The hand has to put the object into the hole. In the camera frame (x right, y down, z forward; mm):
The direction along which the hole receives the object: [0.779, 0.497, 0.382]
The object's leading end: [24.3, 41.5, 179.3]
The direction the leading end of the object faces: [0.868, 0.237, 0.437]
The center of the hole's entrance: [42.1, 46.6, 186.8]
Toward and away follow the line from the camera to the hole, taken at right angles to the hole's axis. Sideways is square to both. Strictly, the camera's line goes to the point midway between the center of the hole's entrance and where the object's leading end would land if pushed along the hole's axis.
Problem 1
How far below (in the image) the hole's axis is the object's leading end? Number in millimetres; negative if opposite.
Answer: 5.2

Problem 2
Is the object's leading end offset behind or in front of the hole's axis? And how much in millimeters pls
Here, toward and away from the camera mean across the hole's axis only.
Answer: behind, 0.5 mm

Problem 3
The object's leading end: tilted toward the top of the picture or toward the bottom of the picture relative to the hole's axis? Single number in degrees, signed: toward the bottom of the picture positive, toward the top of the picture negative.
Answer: -16

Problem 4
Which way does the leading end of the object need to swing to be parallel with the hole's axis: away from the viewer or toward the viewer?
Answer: toward
